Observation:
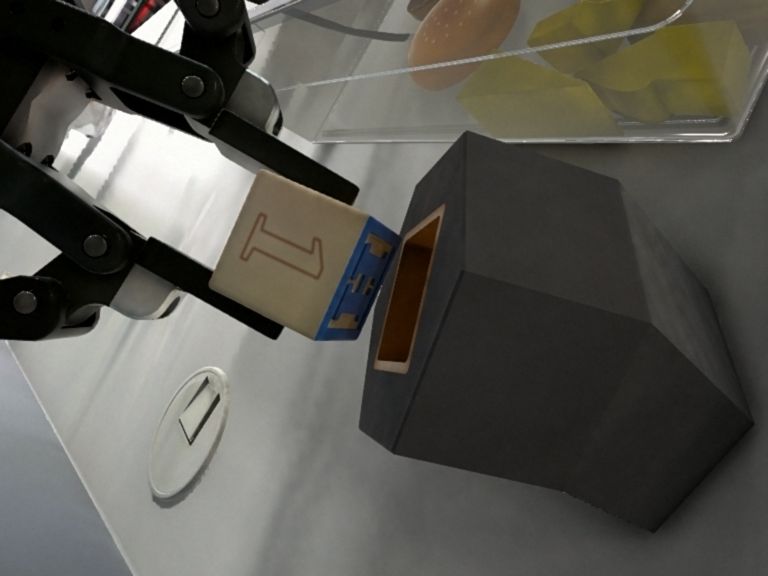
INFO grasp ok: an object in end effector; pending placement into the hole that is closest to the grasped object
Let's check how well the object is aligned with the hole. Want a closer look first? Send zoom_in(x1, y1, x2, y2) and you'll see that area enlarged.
zoom_in(210, 110, 570, 470)
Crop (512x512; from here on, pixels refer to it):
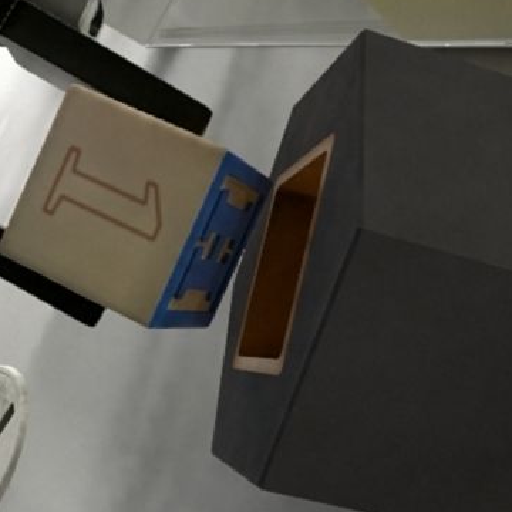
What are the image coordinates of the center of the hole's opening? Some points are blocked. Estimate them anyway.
(278, 261)
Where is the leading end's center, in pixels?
(219, 248)
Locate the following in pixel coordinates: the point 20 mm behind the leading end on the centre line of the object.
(121, 203)
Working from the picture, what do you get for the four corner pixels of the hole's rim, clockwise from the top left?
(277, 187), (328, 146), (280, 359), (236, 357)
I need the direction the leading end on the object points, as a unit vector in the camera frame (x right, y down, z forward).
[0.87, 0.40, -0.28]
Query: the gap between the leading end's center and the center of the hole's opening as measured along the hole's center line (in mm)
10.5 mm
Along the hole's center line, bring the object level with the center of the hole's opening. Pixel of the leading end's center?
(277, 264)
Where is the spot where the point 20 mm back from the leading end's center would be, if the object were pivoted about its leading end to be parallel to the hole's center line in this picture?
(103, 217)
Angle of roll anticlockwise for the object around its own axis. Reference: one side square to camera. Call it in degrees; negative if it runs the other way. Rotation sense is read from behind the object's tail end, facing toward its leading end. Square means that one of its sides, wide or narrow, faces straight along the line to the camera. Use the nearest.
-1.9
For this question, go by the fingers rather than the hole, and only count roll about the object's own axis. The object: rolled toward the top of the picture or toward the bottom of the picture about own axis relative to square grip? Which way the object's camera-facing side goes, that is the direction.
Down
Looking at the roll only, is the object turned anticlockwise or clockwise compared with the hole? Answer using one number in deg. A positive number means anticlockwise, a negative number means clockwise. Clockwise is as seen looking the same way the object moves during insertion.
-10.3
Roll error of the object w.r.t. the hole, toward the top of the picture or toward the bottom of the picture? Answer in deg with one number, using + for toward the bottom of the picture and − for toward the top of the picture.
10.3
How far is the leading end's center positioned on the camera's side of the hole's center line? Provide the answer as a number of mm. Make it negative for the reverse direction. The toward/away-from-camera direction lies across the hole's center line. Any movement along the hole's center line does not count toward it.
0.1
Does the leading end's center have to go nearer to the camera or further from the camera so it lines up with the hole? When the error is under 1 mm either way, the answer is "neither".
neither
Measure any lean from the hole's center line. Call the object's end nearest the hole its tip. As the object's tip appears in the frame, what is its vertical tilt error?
Tip tilted down
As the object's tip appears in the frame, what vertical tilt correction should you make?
Tip tilted up
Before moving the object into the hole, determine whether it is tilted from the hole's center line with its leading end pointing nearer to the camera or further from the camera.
Nearer
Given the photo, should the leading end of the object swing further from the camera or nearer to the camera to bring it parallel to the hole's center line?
Further
